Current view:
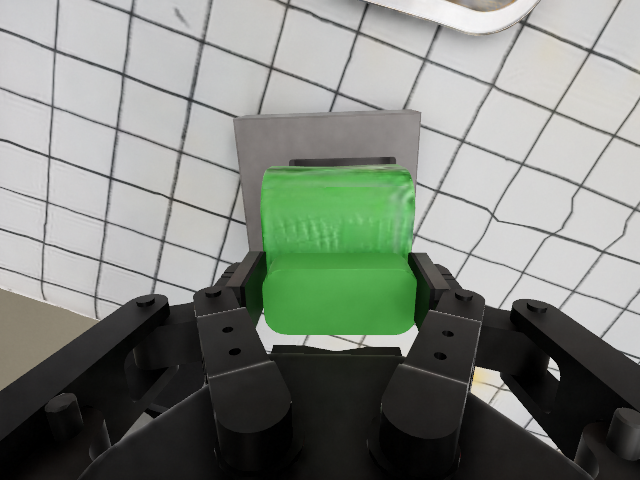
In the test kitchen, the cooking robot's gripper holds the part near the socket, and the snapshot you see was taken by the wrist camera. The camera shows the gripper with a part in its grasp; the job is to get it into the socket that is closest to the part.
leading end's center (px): (334, 227)
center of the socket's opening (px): (342, 209)
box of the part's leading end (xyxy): [269, 163, 400, 283]
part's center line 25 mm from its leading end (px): (334, 241)
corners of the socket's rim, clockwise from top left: (287, 159), (396, 156), (392, 254), (294, 255)
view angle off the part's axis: 15 degrees
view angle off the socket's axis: 18 degrees
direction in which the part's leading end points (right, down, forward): [0.03, -0.30, 0.95]
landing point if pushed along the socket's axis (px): (335, 197)
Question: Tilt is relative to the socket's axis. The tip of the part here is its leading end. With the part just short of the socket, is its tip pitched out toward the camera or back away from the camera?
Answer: Back away from the camera
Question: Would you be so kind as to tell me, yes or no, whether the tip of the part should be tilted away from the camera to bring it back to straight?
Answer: No
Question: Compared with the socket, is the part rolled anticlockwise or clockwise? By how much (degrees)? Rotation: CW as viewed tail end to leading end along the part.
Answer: 1 degree clockwise
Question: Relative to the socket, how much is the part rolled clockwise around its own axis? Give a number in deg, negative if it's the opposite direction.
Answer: 1
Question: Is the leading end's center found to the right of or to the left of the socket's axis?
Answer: left
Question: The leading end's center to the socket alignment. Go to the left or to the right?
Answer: right
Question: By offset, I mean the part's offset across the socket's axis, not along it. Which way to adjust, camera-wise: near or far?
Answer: Far.
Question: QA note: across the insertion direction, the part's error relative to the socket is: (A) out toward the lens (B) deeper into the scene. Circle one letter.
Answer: A
